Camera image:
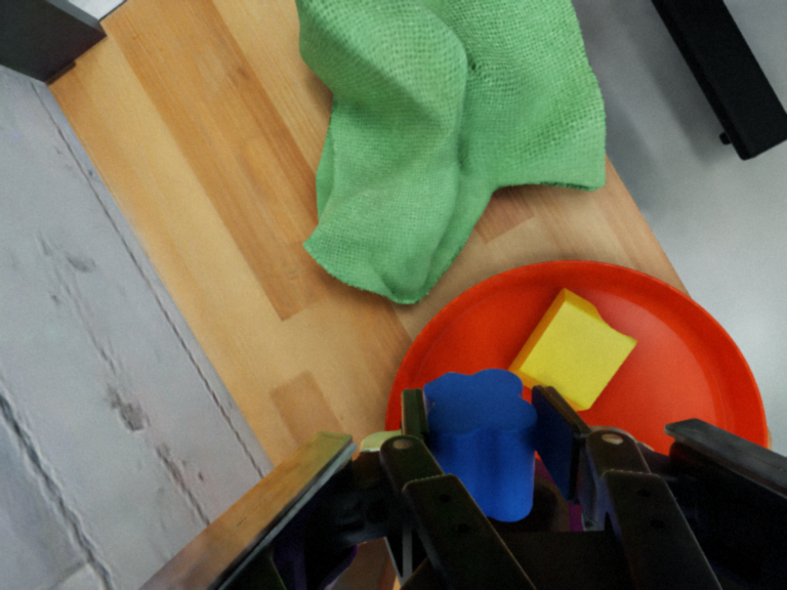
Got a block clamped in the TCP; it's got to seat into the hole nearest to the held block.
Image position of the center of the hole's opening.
[508, 502]
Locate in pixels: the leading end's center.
[477, 484]
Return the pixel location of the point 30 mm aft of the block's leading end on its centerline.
[477, 421]
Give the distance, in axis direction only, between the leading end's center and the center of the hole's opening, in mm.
5.8 mm
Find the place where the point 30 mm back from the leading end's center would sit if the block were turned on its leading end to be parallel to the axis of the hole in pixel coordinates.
[493, 415]
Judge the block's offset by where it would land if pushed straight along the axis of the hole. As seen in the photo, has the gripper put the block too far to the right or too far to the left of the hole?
It has put it too far to the left.
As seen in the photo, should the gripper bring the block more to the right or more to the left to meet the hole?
It should bring it more to the right.
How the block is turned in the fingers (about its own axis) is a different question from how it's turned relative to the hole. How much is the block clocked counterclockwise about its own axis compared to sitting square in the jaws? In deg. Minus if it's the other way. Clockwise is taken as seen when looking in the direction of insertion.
1
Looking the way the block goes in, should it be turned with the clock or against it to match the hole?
With it
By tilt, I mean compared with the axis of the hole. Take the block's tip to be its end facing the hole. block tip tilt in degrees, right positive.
9
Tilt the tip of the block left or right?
Left
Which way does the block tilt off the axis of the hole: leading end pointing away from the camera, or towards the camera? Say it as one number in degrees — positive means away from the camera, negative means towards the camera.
11
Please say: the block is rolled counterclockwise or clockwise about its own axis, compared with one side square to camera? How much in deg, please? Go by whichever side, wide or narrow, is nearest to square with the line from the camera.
counterclockwise, 10°
